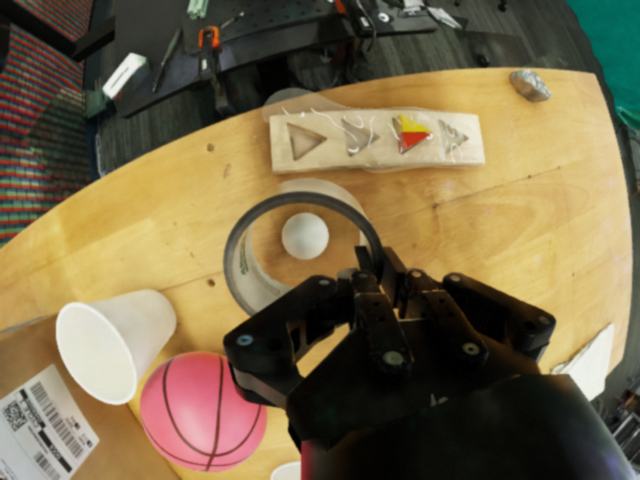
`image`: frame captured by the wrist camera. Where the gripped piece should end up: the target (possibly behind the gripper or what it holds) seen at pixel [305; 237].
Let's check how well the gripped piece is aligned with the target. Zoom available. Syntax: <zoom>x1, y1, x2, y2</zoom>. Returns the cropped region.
<zoom>190, 130, 420, 360</zoom>
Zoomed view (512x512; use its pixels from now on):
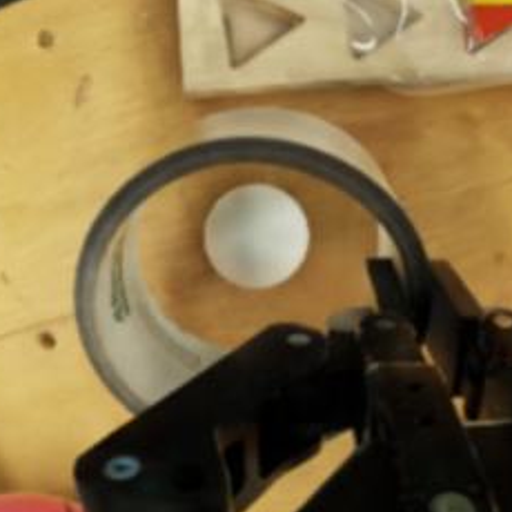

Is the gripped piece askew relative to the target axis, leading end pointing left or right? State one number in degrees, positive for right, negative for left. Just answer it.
3

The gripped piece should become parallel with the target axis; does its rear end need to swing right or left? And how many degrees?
Right, 3°

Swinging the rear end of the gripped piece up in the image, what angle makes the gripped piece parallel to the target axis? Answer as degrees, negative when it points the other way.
16

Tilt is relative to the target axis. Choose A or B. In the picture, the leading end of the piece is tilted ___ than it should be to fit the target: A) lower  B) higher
B

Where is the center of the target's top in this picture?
[256, 239]

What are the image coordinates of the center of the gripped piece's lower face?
[255, 245]

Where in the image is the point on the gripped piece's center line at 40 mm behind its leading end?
[247, 299]

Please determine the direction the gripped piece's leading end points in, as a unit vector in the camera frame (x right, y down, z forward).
[0.00, -0.35, 0.94]

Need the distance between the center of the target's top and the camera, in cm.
22.0 cm

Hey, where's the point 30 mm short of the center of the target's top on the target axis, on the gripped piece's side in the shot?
[255, 247]

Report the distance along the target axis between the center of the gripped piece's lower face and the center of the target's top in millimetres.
Unclear from nearly end-on: roughly 13 to 36 mm. A look from the side would settle it.

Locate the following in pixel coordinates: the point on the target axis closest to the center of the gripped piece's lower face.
[256, 244]

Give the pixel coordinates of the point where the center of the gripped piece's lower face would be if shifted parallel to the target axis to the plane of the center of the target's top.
[255, 240]
